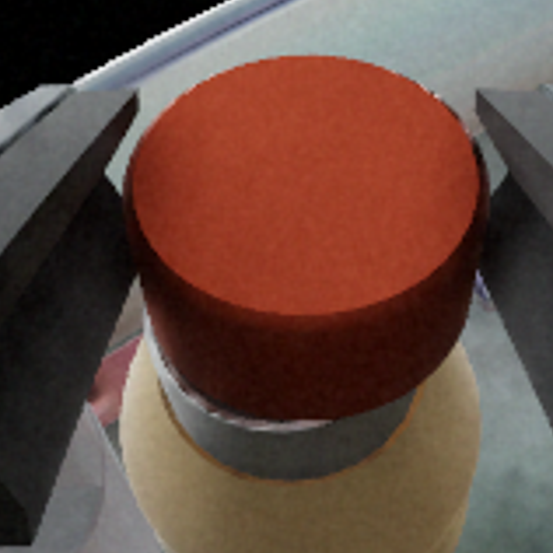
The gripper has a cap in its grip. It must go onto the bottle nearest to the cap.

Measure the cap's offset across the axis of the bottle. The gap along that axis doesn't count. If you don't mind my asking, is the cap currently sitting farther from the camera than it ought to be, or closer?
farther

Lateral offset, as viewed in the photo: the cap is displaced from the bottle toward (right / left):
Right

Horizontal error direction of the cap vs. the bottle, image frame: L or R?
R

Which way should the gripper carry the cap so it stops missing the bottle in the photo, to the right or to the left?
It should carry it to the left.

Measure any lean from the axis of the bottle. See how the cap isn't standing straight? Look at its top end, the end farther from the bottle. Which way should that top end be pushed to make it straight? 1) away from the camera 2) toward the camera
2

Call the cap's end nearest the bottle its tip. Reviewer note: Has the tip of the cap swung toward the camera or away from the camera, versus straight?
The tip has swung 8° toward the camera.

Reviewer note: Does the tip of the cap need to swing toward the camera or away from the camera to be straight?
The tip needs to swing 8° away from the camera.
